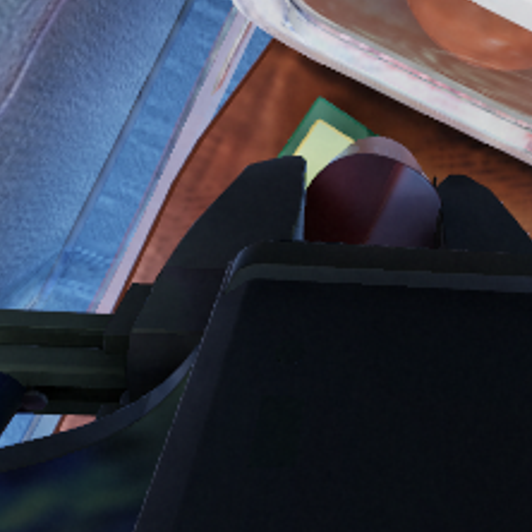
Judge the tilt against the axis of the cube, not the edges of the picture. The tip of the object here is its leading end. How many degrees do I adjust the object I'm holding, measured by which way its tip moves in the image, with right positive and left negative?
-8°
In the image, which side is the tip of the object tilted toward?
Right
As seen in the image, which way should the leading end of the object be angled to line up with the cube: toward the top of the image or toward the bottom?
bottom
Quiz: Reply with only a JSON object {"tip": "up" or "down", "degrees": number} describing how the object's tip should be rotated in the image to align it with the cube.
{"tip": "down", "degrees": 5}
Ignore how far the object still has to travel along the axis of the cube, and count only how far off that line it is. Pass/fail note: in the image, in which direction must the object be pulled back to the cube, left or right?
Left
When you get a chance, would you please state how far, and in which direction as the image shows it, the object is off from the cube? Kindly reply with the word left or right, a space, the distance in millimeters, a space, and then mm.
right 12.4 mm
